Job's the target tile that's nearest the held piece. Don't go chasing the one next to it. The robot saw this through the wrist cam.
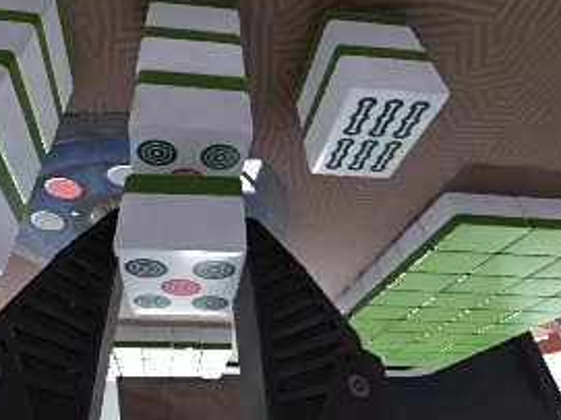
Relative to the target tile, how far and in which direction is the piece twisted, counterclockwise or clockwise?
It's twisted 4.0° counterclockwise.
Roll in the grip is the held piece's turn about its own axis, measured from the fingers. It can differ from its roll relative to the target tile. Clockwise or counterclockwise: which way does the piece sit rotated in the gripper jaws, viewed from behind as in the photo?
Counterclockwise
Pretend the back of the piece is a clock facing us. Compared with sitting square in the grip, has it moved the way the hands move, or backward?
It has moved backward, 5.3°.
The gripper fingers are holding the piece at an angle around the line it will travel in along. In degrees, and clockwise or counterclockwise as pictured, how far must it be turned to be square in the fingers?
5.3 degrees, clockwise
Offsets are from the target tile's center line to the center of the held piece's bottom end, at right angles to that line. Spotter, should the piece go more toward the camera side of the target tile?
Yes
